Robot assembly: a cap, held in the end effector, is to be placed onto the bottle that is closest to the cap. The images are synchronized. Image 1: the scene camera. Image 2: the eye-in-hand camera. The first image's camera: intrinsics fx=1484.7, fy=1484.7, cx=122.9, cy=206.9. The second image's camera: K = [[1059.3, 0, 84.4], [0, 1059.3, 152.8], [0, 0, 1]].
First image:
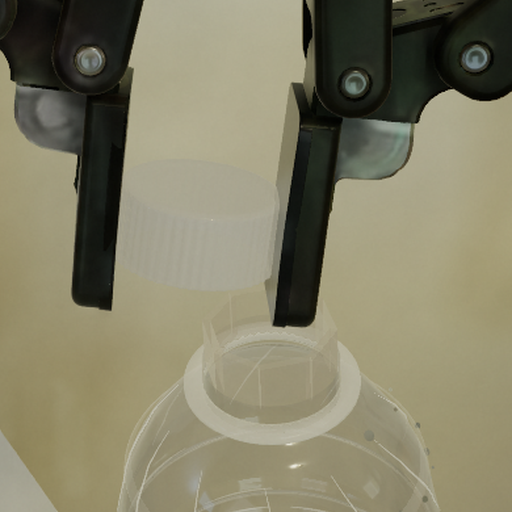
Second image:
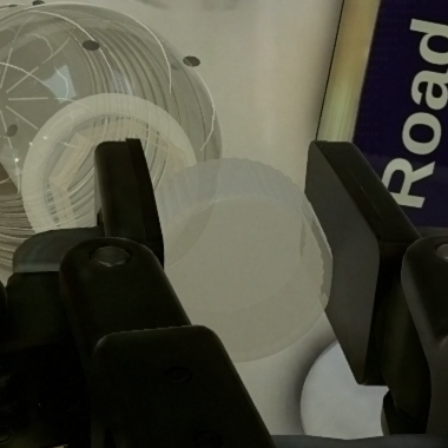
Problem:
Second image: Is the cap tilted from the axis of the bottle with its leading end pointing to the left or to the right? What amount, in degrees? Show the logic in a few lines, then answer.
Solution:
Leading end at (225, 241)
10 mm back along its center line: (234, 272)
If it were straight, that would be at (246, 256)
The difference has a component of 10.7 px to the left
At about 6.38 px/mm, that's 10.7 / 6.38 = 1.7 mm
Its rear end leans asin(1.7 / 10) = 10° that way, so its leading end points to the right
So: 10 degrees right
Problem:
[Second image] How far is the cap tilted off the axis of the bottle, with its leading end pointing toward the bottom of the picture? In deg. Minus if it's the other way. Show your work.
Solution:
Leading end at (225, 241)
10 mm back along its center line: (234, 272)
If it were straight, that would be at (246, 256)
The difference has a component of 16.3 px toward the bottom of the picture
At about 6.54 px/mm, that's 16.3 / 6.54 = 2.5 mm
Its rear end leans asin(2.5 / 10) = 14° that way, so its leading end points toward the top of the picture
So: -14
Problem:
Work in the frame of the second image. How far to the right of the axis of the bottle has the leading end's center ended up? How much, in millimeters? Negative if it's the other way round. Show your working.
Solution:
Leading end at (225, 241), bottle at (128, 196)
Gap along the axis ≈ 11.4 mm
Pushed straight on, it lands at (203, 227)
Its miss has a component of 74.8 px to the right
Scale that way ≈ 5.78 px/mm
Offset = 74.8 / 5.78 = 12.9 mm
So: 12.9
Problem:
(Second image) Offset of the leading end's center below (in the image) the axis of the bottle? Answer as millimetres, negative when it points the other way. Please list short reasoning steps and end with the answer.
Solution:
Leading end at (225, 241), bottle at (128, 196)
Gap along the axis ≈ 11.4 mm
Pushed straight on, it lands at (203, 227)
Its miss has a component of 33.9 px toward the bottom of the picture
Scale that way ≈ 5.88 px/mm
Offset = 33.9 / 5.88 = 5.8 mm
So: 5.8
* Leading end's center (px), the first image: (193, 256)
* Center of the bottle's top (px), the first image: (269, 325)
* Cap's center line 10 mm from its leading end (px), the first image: (199, 204)
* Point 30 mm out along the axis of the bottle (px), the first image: (264, 185)
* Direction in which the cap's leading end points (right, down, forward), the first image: [-0.10, 0.93, 0.37]
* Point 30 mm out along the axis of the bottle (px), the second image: (180, 234)
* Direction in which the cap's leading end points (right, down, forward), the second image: [-0.02, -0.38, 0.92]
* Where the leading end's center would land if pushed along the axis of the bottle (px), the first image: (196, 306)
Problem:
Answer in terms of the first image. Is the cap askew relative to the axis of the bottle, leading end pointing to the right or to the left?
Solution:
Left
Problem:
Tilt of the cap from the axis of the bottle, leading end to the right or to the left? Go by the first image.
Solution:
Left
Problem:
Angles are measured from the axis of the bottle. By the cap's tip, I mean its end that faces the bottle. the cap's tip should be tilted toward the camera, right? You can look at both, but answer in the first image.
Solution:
no
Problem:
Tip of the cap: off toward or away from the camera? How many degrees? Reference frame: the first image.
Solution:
Toward, 14°
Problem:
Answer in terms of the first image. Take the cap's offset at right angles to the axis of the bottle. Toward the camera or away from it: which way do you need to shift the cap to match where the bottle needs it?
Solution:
Toward
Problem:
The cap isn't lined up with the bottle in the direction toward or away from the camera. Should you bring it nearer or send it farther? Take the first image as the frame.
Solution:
Nearer
